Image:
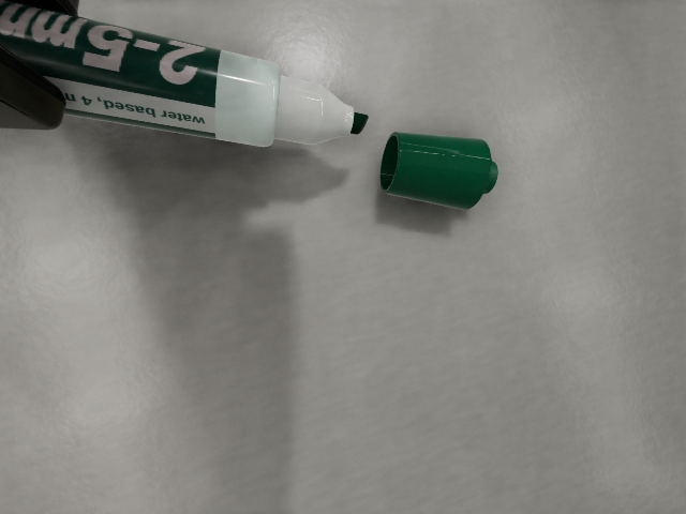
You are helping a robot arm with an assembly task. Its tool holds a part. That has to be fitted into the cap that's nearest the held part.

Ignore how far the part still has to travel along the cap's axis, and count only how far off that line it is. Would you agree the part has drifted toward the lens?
Yes

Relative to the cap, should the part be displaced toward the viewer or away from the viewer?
Away from the viewer

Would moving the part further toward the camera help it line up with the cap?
No

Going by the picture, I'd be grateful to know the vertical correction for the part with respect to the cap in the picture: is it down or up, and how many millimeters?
Down, 8 mm

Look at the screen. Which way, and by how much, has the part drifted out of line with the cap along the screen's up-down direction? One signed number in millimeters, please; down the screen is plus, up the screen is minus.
-8 mm

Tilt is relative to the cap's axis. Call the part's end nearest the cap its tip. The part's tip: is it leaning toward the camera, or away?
away

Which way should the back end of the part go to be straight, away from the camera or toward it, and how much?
Away from the camera, 5 degrees.
